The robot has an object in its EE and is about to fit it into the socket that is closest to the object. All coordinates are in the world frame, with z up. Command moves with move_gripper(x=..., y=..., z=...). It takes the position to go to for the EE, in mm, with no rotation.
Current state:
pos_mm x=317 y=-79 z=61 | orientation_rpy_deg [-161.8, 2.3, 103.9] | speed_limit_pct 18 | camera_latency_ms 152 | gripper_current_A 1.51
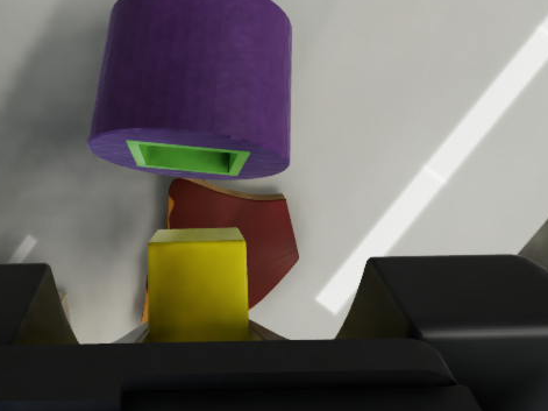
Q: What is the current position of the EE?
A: x=317 y=-79 z=61
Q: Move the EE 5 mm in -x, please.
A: move_gripper(x=312, y=-79, z=61)
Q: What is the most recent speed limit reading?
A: 18%
